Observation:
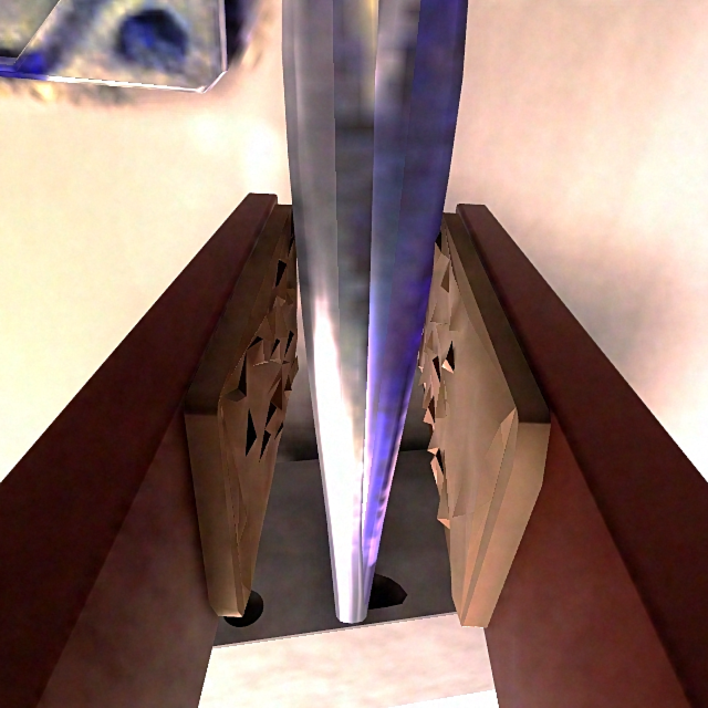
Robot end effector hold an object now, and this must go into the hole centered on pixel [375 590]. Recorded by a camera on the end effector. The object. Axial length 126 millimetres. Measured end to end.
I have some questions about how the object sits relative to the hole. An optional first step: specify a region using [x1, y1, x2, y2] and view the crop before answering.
[230, 478, 460, 708]
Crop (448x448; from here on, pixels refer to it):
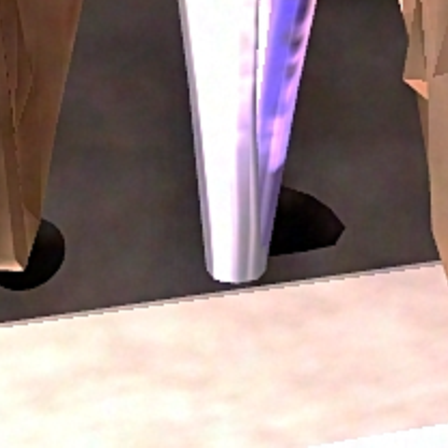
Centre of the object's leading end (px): (236, 268)
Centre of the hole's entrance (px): (283, 218)
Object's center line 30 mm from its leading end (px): (242, 68)
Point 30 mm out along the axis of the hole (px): (300, 29)
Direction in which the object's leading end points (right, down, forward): [-0.02, 0.84, 0.54]
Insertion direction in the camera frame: [-0.03, 0.85, 0.52]
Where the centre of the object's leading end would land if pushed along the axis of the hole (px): (234, 307)
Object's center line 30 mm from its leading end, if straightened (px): (246, 62)

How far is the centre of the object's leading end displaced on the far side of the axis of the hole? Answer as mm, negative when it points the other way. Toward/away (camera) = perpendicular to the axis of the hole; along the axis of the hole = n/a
-11

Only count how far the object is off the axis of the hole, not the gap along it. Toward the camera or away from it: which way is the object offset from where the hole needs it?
Toward

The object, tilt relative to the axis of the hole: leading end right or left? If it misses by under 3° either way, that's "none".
none

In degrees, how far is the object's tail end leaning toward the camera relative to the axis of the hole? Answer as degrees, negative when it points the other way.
1

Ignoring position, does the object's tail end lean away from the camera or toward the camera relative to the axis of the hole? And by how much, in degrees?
Toward, 1°
